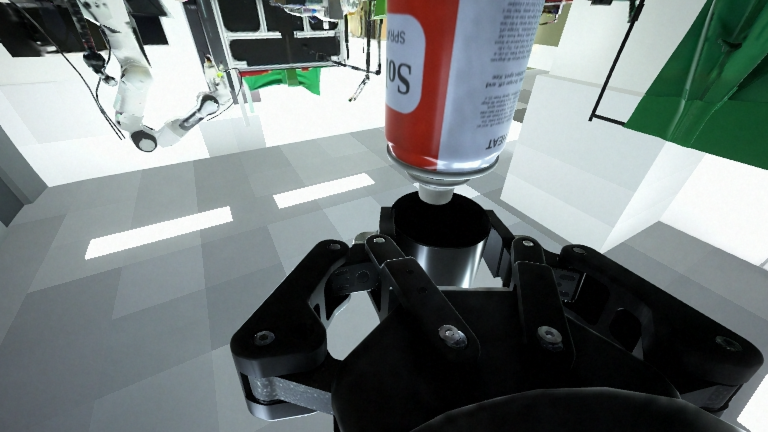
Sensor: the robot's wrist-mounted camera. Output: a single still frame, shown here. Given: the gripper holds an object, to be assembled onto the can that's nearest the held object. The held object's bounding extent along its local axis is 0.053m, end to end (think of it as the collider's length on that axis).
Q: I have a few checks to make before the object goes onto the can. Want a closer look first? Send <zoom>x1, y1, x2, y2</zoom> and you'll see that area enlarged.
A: <zoom>310, 130, 480, 300</zoom>
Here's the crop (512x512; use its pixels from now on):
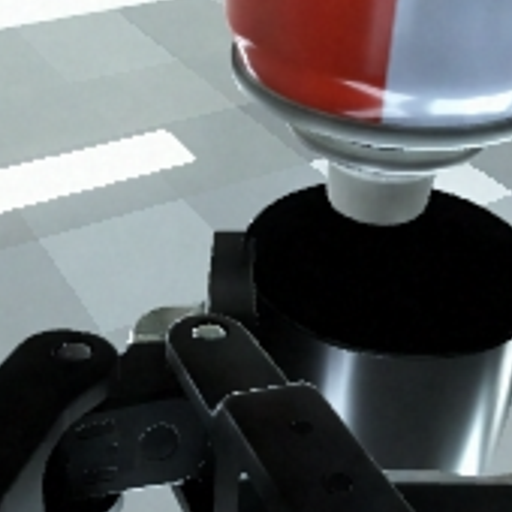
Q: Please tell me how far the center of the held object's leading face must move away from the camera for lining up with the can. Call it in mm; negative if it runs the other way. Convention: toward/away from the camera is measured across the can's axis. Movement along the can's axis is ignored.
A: 0
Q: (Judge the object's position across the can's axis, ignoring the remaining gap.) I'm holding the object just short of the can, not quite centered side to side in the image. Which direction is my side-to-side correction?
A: Leftward.
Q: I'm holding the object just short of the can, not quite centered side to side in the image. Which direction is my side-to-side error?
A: Rightward.
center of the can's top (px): (376, 200)
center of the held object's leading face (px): (390, 256)
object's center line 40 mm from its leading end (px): (364, 416)
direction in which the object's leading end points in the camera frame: [0.02, -0.81, -0.59]
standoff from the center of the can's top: 11 mm
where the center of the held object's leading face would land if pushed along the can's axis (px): (398, 204)
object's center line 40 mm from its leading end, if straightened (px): (365, 416)
